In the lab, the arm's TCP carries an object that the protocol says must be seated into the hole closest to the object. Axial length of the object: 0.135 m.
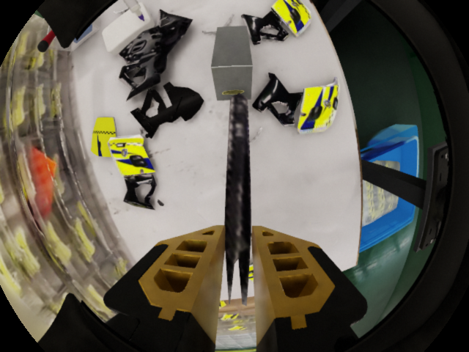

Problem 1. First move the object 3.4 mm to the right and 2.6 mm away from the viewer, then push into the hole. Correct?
No. That move goes the wrong way. Tilt the object's rear end 11 degrees toward the viewer, pivoting on its leading end. Move the object 3.4 mm to the left and 2.6 mm away from the viewer. Then guide it straight in.

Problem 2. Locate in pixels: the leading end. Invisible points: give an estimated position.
(238, 93)

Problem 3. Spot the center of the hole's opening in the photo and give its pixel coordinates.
(233, 92)

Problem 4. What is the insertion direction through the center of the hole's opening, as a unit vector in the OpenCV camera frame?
[-0.01, -0.94, 0.33]

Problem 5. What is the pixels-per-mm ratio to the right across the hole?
1.5

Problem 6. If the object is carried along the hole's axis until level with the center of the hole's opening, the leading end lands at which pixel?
(238, 89)
